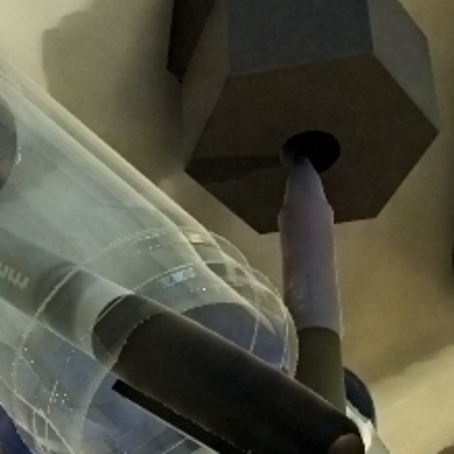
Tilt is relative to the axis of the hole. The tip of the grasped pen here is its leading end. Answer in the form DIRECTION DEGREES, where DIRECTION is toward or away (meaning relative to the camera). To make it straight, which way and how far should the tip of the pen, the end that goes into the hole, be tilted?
toward 3
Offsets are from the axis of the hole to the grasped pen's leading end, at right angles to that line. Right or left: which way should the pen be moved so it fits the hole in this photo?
right
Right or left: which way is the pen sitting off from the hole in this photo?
left
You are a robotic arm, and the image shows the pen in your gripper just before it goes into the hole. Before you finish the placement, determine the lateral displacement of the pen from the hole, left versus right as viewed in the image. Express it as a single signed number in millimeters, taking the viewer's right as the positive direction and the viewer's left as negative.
-1.8 mm
